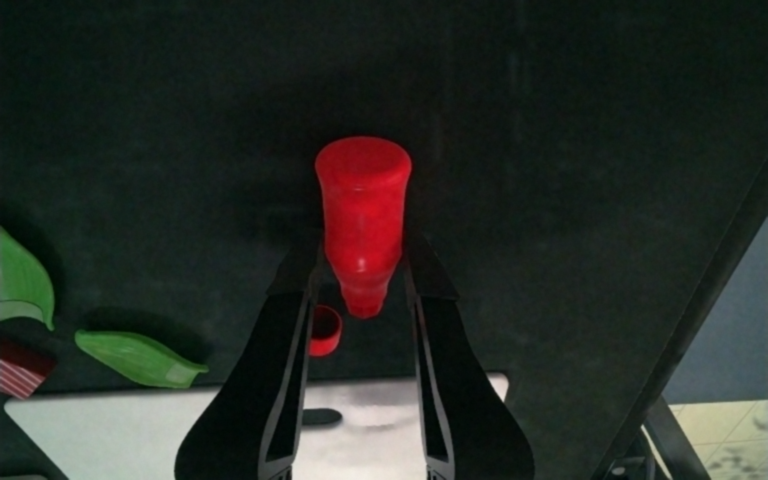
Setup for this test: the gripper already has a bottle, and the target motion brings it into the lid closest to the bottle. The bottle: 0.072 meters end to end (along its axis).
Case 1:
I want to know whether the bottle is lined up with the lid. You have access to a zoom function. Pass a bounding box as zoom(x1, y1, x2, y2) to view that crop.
zoom(250, 160, 450, 360)
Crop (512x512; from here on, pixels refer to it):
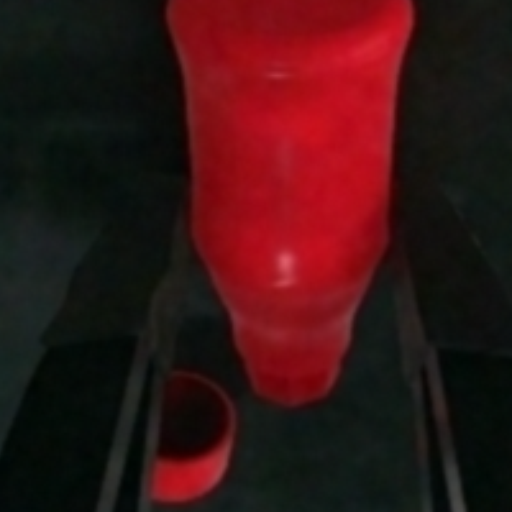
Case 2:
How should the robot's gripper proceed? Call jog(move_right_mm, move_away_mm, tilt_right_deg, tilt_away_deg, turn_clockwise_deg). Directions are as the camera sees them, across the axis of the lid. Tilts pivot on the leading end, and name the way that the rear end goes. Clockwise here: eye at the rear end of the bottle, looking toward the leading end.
jog(-17.7, -2.1, 10, 1, 0)
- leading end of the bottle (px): (292, 369)
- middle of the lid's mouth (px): (178, 415)
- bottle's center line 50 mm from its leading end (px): (291, 128)
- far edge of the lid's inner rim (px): (187, 377)
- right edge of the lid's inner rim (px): (226, 424)
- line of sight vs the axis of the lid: 37°
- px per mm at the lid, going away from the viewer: 4.7
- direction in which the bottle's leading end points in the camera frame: [-0.03, 0.76, 0.65]
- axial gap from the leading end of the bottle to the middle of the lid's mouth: 15.4 mm
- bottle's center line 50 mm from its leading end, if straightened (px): (353, 134)
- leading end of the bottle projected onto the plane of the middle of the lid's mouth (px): (278, 424)
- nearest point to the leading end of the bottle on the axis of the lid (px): (186, 358)
